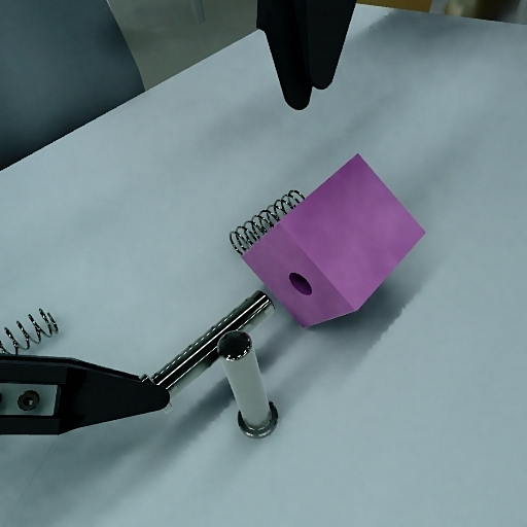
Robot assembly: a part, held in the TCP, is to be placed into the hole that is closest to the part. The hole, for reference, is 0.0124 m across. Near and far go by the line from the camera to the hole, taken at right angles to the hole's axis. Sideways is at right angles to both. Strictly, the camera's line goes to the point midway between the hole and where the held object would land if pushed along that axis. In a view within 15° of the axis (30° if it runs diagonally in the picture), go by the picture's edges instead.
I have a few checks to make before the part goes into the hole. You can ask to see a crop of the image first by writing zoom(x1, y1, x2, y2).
zoom(150, 190, 330, 370)
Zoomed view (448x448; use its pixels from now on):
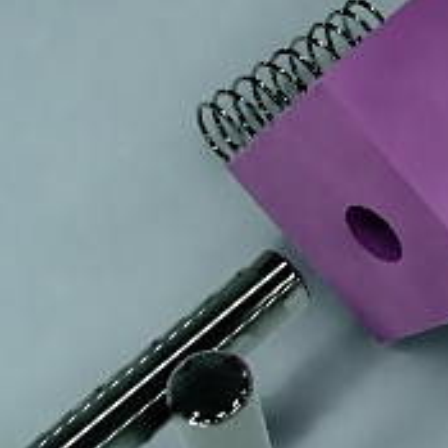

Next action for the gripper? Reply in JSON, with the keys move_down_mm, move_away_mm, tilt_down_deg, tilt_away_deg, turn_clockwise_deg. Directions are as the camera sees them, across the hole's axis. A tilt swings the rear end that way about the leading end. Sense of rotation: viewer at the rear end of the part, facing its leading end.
{"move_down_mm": 5.2, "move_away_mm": -2.3, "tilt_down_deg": 4, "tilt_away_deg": -5, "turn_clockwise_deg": 0}

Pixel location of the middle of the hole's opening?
[373, 234]

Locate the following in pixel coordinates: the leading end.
[288, 274]

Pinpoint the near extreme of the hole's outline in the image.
[386, 222]

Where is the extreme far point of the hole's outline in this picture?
[361, 245]

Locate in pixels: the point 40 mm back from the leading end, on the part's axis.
[101, 432]

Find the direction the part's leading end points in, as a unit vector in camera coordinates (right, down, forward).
[0.73, -0.58, 0.36]

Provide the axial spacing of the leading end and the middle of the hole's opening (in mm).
16 mm

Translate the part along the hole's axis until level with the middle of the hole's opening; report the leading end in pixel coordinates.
[347, 217]

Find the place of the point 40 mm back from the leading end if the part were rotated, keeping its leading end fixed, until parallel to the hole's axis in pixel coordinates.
[114, 442]

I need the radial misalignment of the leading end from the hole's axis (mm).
6 mm
